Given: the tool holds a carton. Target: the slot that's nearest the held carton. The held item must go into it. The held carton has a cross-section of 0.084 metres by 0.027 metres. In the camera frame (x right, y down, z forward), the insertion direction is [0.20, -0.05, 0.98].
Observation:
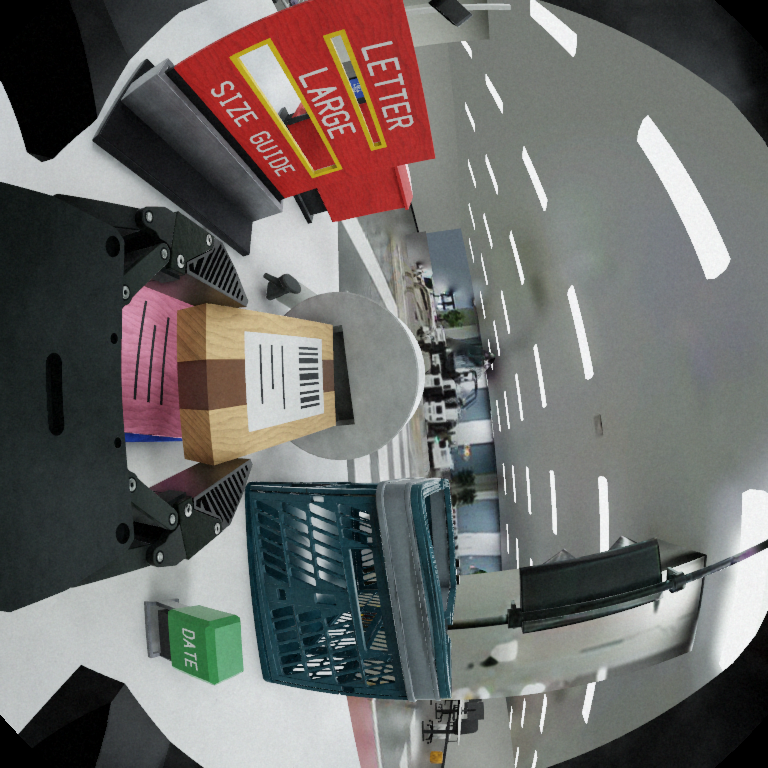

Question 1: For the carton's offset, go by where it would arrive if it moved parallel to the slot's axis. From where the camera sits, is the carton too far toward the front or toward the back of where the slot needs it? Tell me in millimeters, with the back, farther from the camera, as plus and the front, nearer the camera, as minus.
+9.7 mm
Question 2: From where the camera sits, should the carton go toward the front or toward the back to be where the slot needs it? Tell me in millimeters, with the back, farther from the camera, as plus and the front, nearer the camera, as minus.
-9.7 mm
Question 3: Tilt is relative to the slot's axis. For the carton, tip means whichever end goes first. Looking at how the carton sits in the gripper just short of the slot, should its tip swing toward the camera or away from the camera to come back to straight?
Its tip should swing 9° away from the camera.
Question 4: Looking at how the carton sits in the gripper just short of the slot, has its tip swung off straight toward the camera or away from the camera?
Its tip has swung 9° toward the camera.
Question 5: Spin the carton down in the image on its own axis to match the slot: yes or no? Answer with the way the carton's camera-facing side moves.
no
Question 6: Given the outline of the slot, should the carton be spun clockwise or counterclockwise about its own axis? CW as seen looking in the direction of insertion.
counterclockwise
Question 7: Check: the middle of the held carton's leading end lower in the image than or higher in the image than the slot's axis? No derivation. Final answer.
higher
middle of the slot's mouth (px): x=332, y=376
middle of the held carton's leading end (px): x=320, y=375
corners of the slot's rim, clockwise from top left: x=312, y=330, x=342, y=324, x=354, y=424, x=324, y=427
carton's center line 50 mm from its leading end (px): x=284, y=378
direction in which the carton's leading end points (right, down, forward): [0.36, -0.06, 0.93]
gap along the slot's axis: 4.7 mm
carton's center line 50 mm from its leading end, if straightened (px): x=293, y=377
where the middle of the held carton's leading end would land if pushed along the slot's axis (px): x=322, y=375
